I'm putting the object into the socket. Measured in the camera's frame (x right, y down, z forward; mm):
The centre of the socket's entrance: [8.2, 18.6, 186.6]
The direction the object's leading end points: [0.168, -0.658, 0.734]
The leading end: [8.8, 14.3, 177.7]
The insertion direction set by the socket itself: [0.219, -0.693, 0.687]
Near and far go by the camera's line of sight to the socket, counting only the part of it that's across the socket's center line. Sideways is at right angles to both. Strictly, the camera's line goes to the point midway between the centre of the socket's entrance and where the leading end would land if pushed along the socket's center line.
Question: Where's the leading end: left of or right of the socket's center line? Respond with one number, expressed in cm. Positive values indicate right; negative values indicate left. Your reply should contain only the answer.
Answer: +0.01
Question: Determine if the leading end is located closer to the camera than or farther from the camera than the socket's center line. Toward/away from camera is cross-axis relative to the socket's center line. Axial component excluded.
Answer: closer
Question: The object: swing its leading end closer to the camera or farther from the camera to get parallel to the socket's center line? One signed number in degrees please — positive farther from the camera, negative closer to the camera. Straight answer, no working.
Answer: -4
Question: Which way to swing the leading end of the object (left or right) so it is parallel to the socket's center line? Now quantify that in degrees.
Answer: right, 3°
